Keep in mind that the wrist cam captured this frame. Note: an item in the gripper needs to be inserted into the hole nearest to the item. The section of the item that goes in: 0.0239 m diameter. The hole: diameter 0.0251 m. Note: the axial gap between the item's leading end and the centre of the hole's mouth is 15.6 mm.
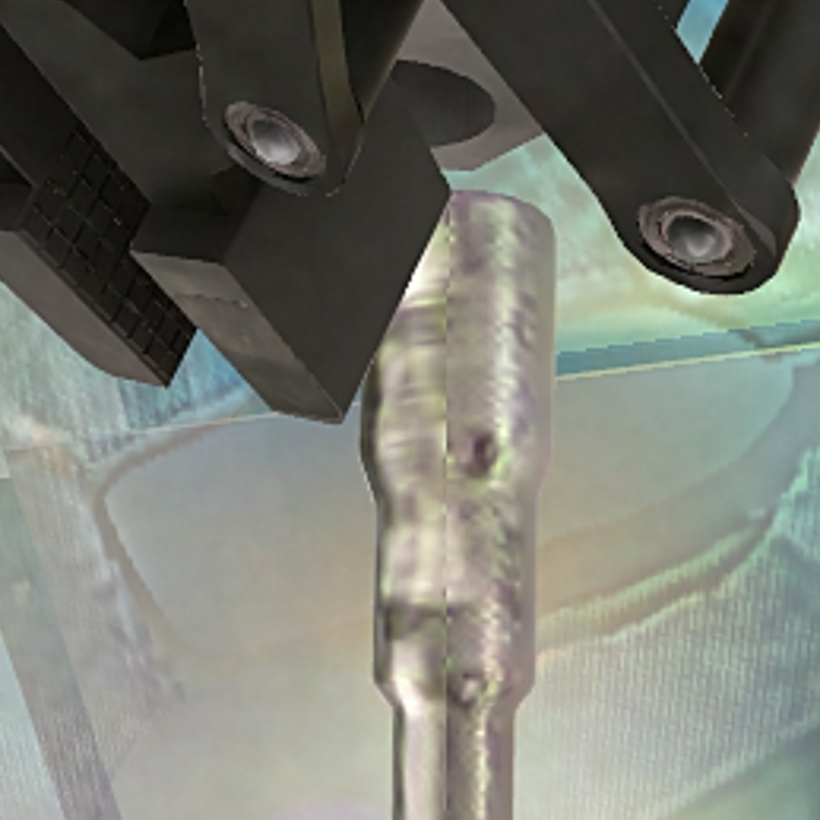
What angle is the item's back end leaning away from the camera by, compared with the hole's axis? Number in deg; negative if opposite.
-7.0
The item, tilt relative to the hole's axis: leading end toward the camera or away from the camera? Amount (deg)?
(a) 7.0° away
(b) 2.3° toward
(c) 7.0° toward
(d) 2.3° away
a
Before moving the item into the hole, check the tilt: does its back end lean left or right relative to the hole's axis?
right
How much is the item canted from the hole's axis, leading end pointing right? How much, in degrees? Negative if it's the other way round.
-3.4
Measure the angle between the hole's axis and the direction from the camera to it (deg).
67.1
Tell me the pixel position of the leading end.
(458, 233)
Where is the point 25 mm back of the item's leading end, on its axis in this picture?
(456, 431)
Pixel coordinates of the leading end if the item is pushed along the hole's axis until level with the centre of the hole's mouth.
(468, 104)
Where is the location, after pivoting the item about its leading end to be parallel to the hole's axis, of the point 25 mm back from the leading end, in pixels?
(443, 437)
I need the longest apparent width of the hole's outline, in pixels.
202
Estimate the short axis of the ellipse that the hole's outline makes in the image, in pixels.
88
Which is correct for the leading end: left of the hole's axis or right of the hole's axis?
right
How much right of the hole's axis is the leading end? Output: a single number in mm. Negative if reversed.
9
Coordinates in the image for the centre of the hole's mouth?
(395, 106)
